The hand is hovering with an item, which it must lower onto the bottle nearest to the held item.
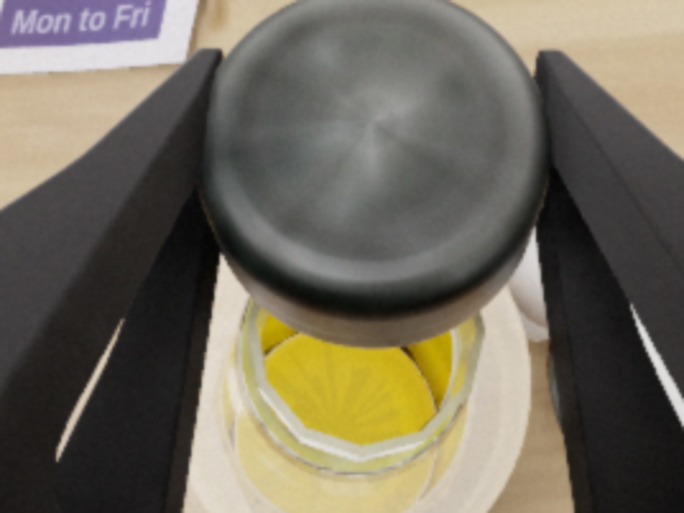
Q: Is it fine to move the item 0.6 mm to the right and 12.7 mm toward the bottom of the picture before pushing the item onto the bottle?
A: Not yet. Swing the item's rear end 4 degrees to the right and 4 degrees toward the bottom of the picture, pivoting on its leading end. Then make that move, and slide it straight on.
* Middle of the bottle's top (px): [366, 325]
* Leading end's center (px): [373, 182]
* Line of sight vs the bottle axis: 10 degrees
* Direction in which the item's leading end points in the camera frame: [0.01, 0.52, 0.85]

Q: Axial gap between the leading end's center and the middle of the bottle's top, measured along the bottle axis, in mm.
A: Can't tell exactly from nearly end-on: roughly 22 to 38 mm. A look from the side would settle it.
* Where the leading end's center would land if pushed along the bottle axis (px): [363, 241]
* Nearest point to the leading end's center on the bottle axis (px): [378, 282]
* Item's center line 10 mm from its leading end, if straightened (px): [378, 156]
